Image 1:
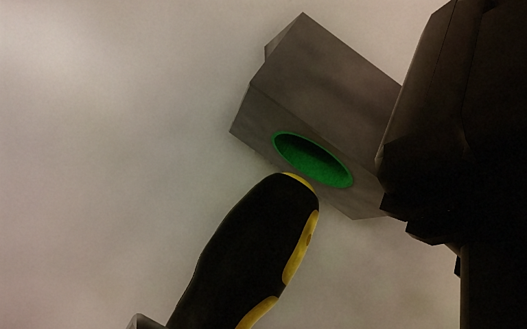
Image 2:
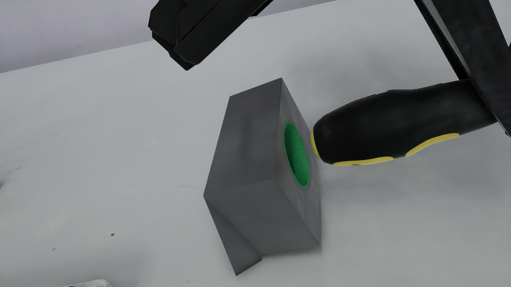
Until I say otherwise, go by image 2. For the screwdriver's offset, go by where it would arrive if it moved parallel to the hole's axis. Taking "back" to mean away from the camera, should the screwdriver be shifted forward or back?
back

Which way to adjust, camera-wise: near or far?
Far.

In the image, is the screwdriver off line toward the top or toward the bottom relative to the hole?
Toward the top
